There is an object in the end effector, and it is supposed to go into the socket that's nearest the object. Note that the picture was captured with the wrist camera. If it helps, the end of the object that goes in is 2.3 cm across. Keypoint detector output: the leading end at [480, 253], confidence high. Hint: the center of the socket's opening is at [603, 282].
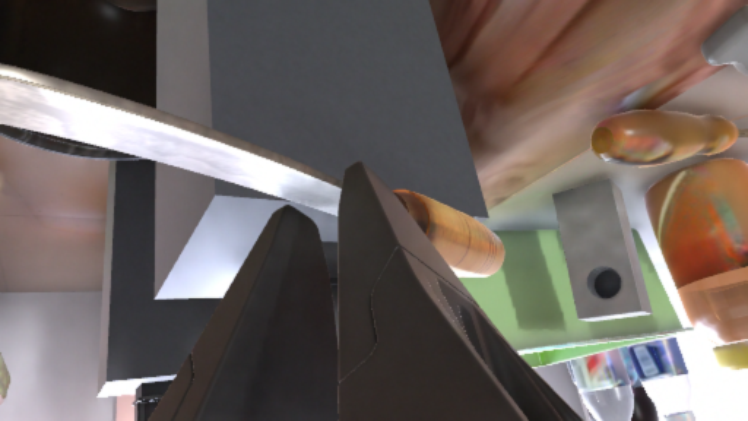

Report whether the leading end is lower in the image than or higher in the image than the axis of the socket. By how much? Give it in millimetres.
Lower, 7.1 mm
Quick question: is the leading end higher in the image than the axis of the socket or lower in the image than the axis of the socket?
Lower
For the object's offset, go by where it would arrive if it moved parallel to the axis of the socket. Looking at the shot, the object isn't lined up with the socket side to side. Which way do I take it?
Right
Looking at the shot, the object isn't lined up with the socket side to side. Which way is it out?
Left
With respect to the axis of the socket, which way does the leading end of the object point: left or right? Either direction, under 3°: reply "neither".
Left
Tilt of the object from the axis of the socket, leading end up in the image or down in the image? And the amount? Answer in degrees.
Up, 4°
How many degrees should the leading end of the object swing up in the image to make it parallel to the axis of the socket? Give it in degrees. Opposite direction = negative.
-4
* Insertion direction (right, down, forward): [0.61, 0.21, 0.76]
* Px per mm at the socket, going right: 1.4
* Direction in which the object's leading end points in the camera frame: [0.47, 0.18, 0.87]
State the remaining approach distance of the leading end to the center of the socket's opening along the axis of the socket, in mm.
Unclear from nearly end-on: about 182 to 224 mm. A side view would settle it.
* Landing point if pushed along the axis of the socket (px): [601, 292]
